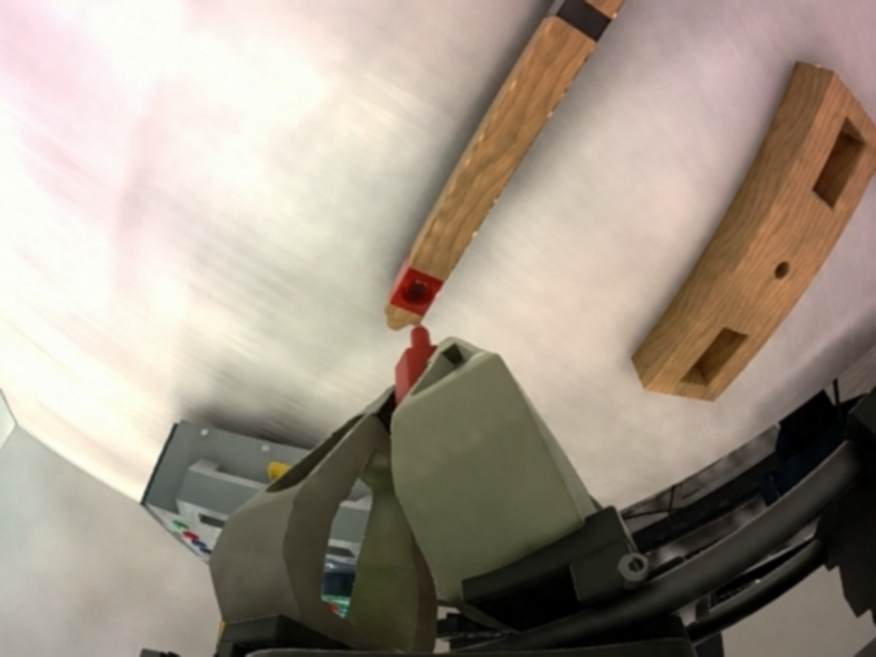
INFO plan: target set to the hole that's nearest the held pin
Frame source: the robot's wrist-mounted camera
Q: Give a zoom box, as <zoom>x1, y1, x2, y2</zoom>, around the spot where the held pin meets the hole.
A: <zoom>320, 240, 480, 400</zoom>
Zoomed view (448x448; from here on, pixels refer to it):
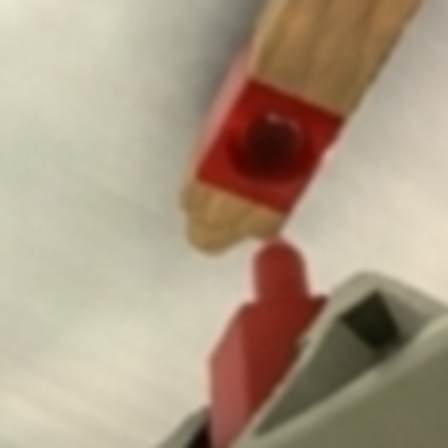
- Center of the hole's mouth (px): (270, 150)
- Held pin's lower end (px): (275, 245)
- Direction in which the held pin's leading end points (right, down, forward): [-0.11, -0.56, 0.82]
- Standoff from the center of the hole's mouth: 18.8 mm
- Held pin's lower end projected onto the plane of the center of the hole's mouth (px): (284, 160)
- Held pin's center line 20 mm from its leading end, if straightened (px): (265, 355)

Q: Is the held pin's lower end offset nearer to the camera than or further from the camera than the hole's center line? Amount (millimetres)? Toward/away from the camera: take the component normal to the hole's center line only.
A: Further, 1.6 mm

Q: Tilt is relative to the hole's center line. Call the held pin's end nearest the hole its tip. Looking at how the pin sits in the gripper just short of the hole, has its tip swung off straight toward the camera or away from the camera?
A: Its tip has swung 7.4° away from the camera.

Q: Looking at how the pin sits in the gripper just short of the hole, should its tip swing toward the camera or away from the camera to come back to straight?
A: Its tip should swing 7.4° toward the camera.

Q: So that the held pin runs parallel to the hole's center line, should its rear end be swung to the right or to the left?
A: Left

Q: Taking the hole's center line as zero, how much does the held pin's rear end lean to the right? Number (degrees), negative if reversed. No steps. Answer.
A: 7.0
